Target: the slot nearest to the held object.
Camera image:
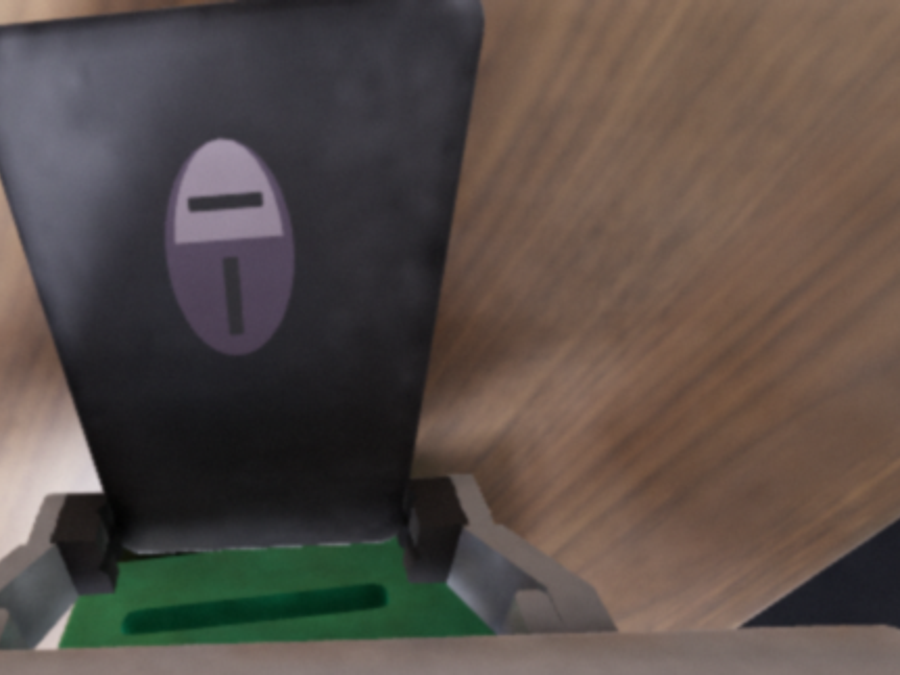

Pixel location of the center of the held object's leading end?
x=259, y=544
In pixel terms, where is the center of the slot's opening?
x=252, y=609
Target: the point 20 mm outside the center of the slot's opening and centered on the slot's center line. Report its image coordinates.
x=240, y=550
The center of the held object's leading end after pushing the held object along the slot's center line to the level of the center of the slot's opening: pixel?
x=271, y=613
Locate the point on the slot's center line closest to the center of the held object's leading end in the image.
x=238, y=541
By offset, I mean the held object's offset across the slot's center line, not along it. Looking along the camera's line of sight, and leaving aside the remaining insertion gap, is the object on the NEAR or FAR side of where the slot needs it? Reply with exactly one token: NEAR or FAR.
NEAR
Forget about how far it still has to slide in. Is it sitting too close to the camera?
Yes
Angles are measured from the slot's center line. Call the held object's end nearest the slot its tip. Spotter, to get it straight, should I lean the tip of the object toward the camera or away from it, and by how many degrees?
Toward the camera, 11.8°
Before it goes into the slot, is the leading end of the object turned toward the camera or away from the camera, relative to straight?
away
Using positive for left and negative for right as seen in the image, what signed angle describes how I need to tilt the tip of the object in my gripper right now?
-3.1°
